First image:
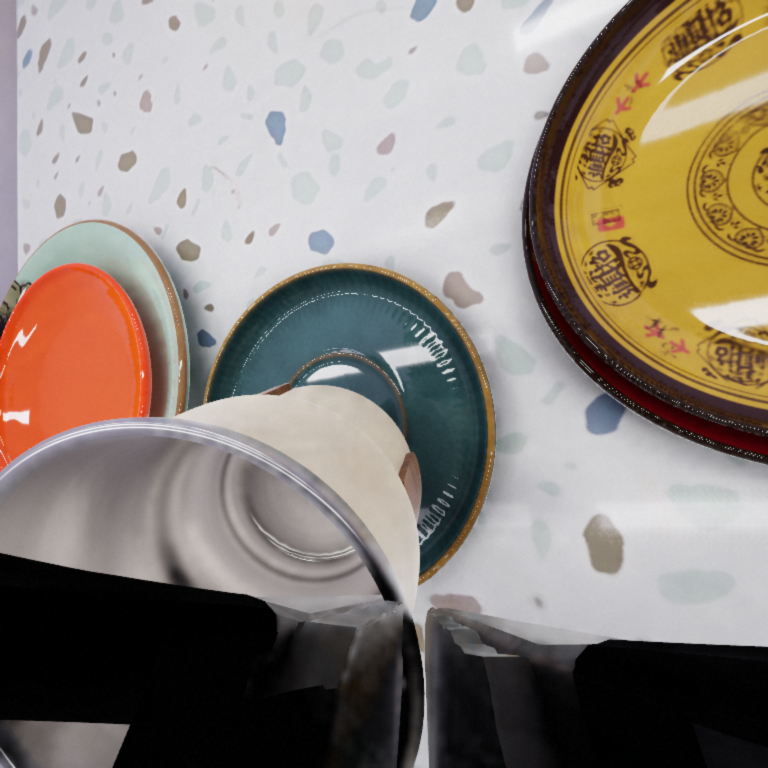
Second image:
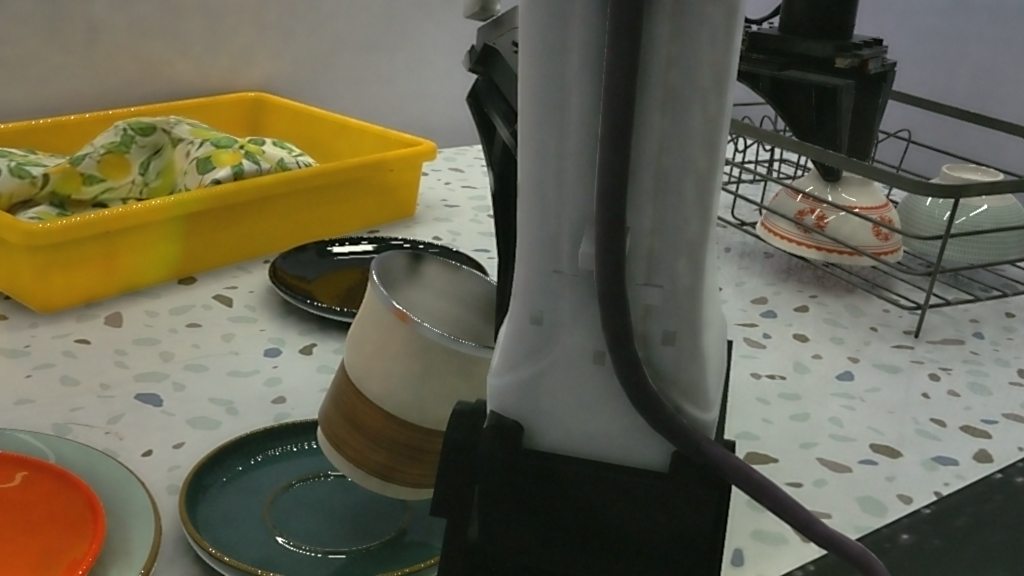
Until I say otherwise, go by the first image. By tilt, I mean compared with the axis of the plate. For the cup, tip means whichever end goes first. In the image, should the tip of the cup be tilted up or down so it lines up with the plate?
down
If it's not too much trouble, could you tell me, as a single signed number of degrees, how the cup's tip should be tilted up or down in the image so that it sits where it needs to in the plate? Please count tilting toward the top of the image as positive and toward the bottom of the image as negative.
-14°
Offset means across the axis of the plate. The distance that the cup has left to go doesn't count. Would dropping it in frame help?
No
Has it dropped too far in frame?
Yes
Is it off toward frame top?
No
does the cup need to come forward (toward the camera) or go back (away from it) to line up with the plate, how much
back, 12 mm
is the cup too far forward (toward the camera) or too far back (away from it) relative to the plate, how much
too far forward, 12 mm
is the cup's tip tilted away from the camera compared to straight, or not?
yes
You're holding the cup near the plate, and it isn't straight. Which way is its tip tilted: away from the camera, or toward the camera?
away
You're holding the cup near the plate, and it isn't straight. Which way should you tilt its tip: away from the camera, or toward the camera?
toward
